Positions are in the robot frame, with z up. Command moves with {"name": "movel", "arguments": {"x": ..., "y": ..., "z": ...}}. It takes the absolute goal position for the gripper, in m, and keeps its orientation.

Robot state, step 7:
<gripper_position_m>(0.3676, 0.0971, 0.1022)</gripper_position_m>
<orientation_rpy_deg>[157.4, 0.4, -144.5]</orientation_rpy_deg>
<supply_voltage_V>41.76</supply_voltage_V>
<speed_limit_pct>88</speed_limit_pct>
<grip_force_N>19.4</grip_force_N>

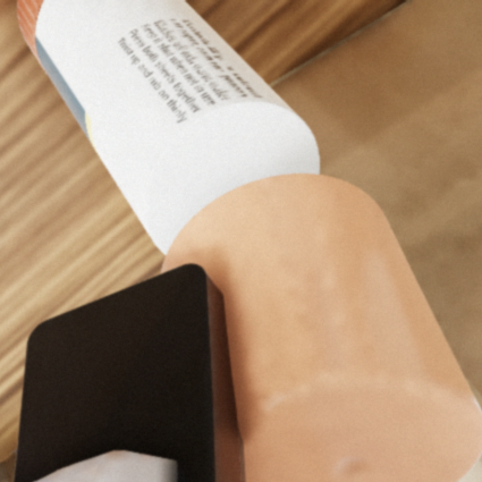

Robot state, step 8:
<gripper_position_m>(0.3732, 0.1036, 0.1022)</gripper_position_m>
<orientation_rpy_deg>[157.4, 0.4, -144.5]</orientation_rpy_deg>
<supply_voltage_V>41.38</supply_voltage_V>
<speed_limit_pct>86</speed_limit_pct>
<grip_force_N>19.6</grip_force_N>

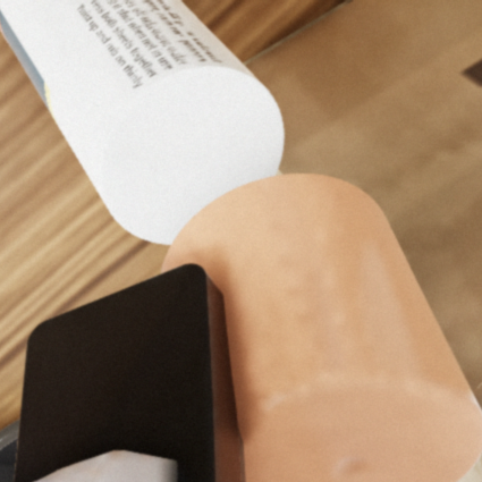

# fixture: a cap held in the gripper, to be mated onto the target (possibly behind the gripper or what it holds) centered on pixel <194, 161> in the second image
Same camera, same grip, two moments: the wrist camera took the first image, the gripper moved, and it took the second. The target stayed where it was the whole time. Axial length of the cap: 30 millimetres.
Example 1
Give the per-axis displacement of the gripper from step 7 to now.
(0.0056, 0.0065, 0.0000)
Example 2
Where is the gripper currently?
(0.3732, 0.1036, 0.1022)
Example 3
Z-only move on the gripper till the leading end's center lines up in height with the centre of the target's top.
{"name": "movel", "arguments": {"x": 0.3732, "y": 0.1036, "z": 0.0753}}
